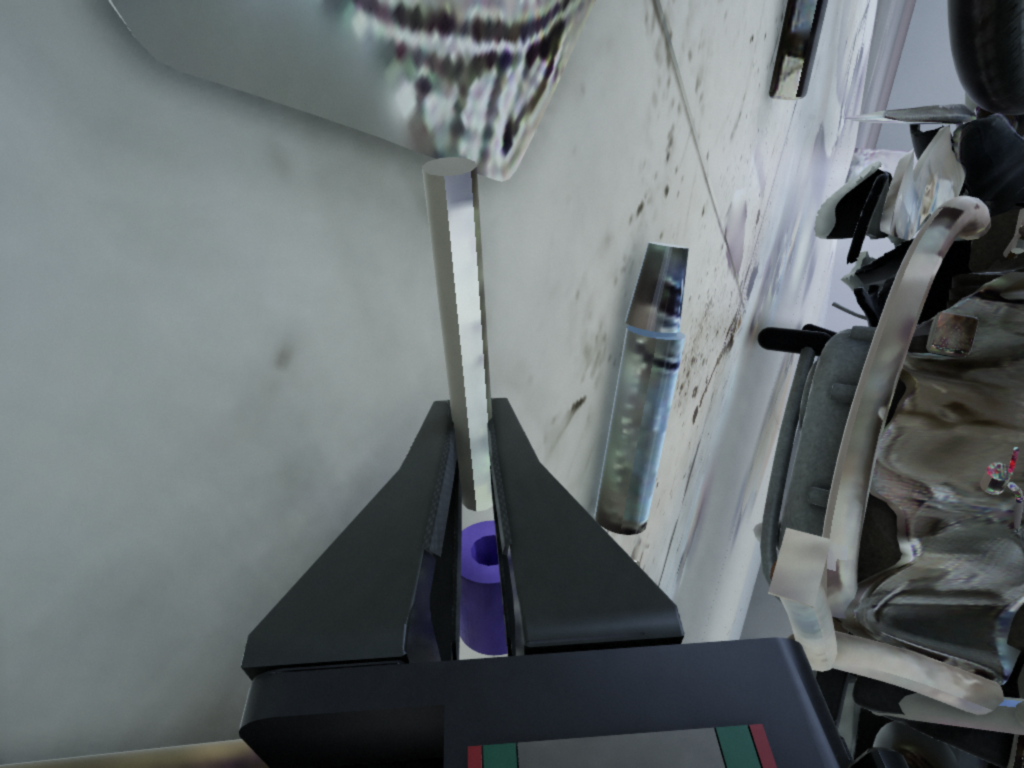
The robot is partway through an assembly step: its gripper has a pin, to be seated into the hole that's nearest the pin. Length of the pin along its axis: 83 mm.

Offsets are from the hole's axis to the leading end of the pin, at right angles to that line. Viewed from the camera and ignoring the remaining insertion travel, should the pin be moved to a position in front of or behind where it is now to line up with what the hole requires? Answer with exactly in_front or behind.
in_front
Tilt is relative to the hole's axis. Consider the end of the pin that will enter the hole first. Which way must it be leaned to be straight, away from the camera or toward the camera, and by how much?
Toward the camera, 8.2°
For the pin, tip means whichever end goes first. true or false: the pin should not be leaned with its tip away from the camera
true
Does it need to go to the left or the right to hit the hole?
right
